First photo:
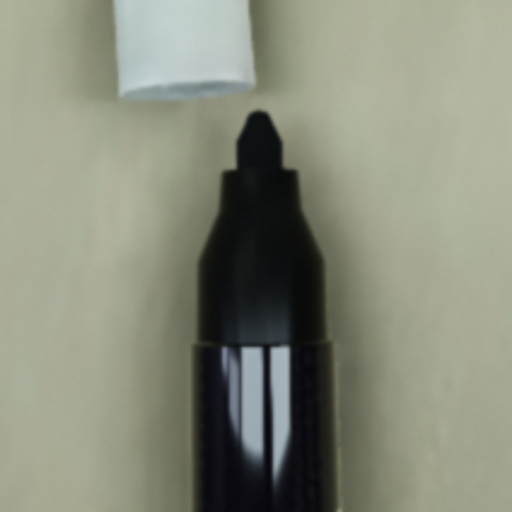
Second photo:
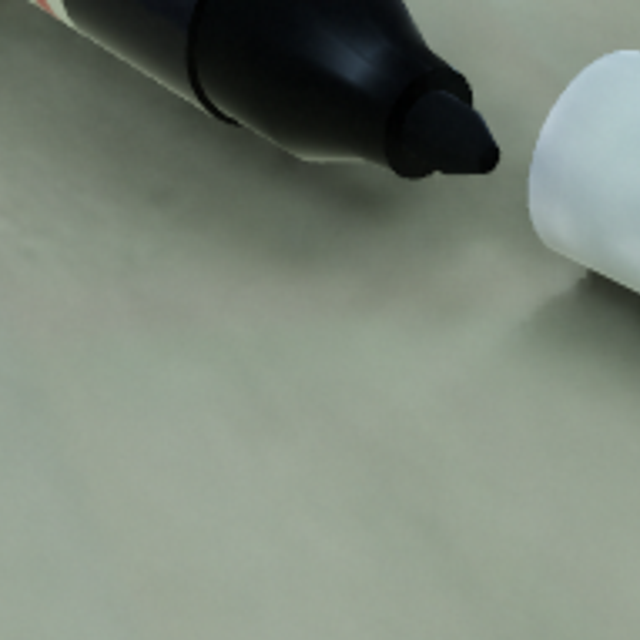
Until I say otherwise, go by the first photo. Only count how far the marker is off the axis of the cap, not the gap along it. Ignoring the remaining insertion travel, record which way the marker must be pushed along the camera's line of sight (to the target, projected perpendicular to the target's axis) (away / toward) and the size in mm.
Away, 2 mm

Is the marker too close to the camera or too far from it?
Too close

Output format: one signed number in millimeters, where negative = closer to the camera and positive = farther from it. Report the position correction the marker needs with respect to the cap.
2

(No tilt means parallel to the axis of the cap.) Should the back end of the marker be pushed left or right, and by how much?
Right, 4°

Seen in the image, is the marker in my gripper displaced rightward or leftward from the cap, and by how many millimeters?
Rightward, 7 mm
